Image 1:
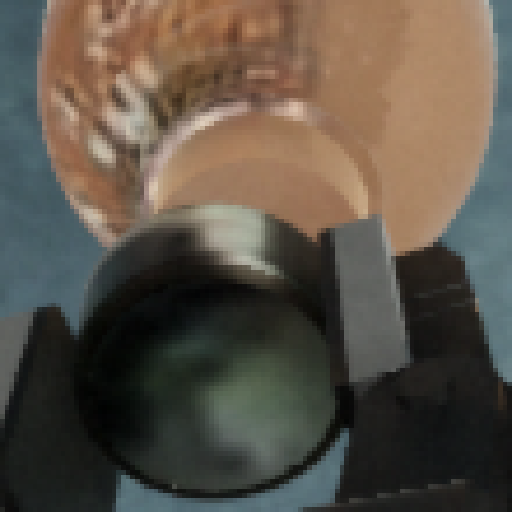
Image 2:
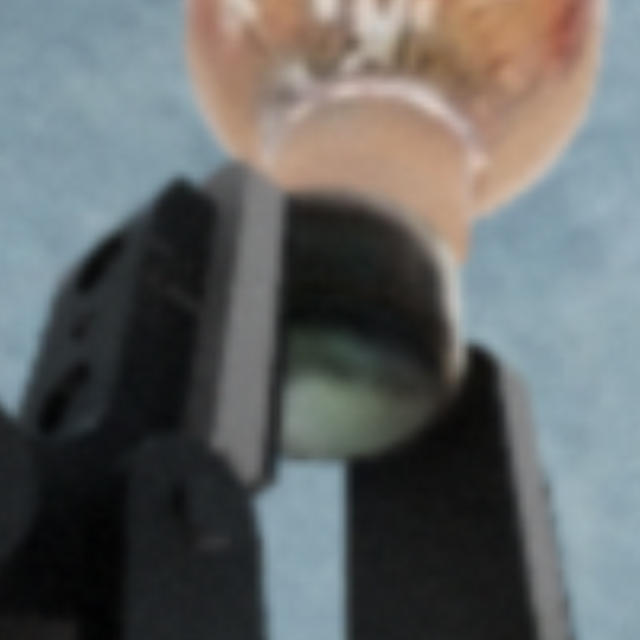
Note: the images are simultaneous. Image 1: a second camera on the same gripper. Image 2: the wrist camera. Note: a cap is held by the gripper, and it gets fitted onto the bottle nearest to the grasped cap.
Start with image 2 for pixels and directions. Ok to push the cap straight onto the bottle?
No. Tilt the cap's rear end 4 degrees left, pivoting on its leading end. Move the cap 3.4 mm right and 2.8 mm to the far side. Then slide it straight on.
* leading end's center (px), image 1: [215, 322]
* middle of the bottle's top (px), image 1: [256, 259]
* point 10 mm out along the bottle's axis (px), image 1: [253, 306]
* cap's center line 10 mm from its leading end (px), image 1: [216, 369]
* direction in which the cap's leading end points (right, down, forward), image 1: [-0.07, -0.26, 0.96]
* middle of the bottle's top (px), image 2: [362, 234]
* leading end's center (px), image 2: [326, 281]
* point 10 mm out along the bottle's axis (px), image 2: [353, 293]
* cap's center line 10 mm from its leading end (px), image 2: [321, 350]
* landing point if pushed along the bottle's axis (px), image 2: [338, 213]
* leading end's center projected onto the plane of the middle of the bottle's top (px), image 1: [220, 268]
